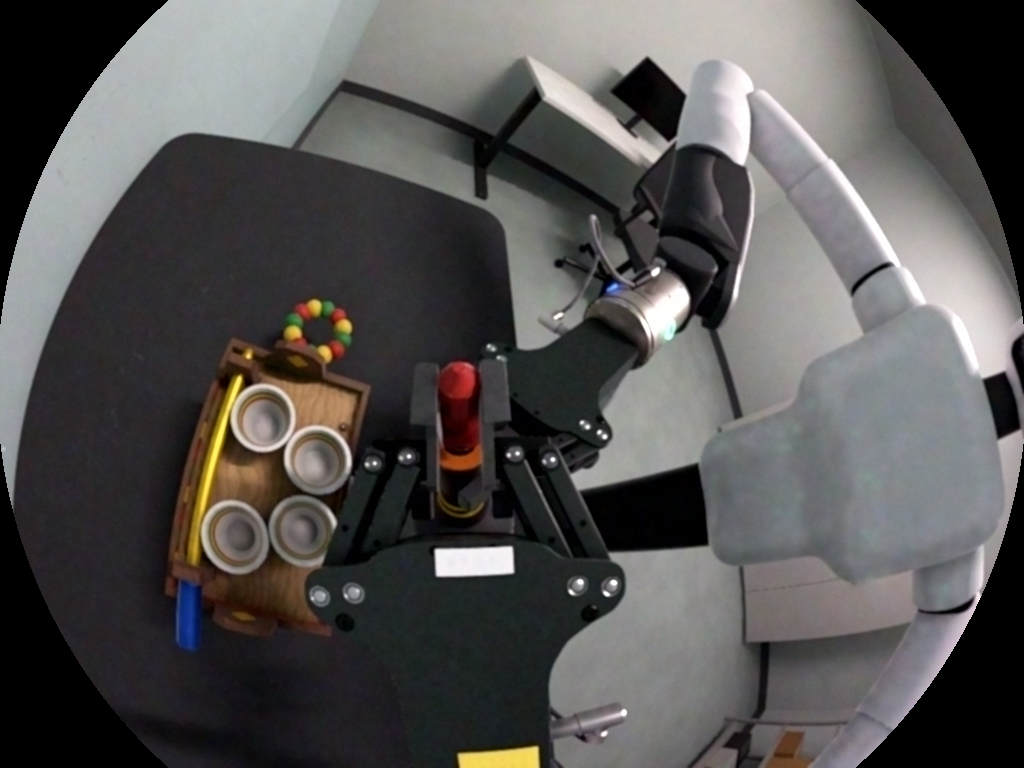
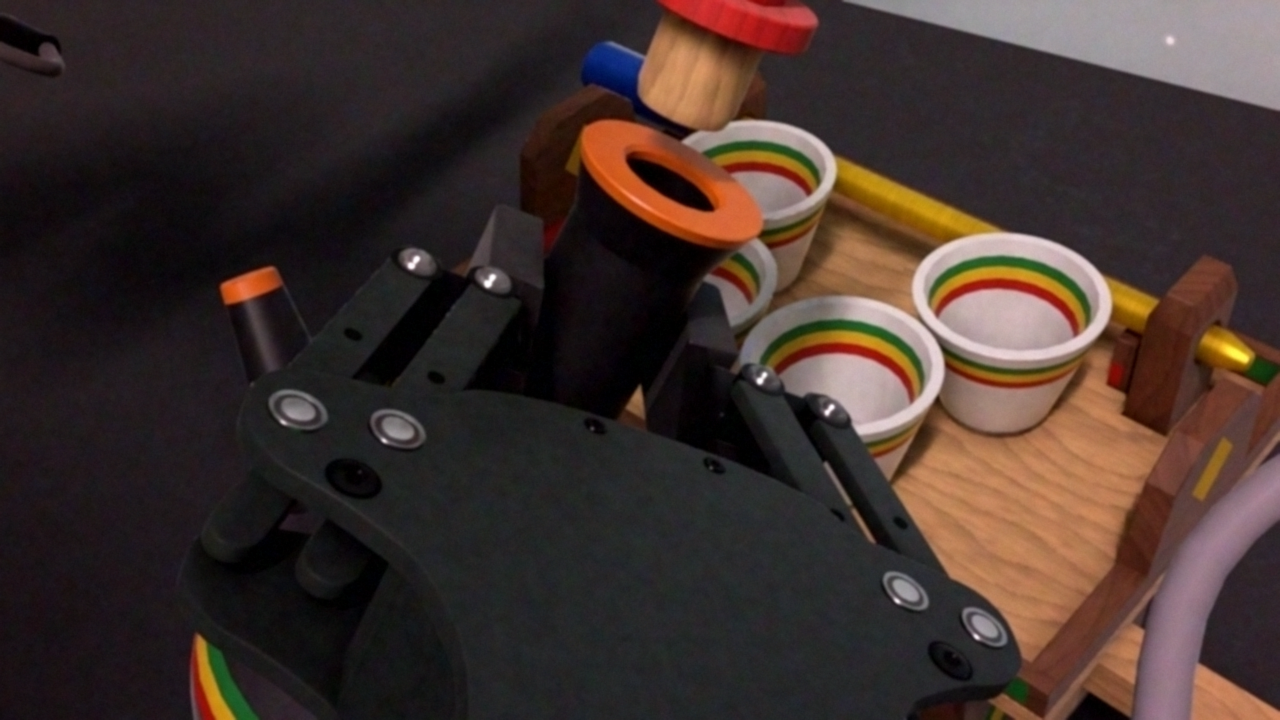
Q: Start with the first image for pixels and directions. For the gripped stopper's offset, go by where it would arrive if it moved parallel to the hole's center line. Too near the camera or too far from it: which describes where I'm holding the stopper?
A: Too near the camera.

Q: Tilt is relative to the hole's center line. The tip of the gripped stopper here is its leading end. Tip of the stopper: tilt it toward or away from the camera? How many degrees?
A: Toward, 7°

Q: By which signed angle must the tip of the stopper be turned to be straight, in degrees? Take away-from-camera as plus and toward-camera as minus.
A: -7°

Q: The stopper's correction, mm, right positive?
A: -0.7 mm

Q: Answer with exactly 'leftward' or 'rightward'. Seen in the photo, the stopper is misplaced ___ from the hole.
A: rightward

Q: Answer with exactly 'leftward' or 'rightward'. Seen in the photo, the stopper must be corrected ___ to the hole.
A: leftward
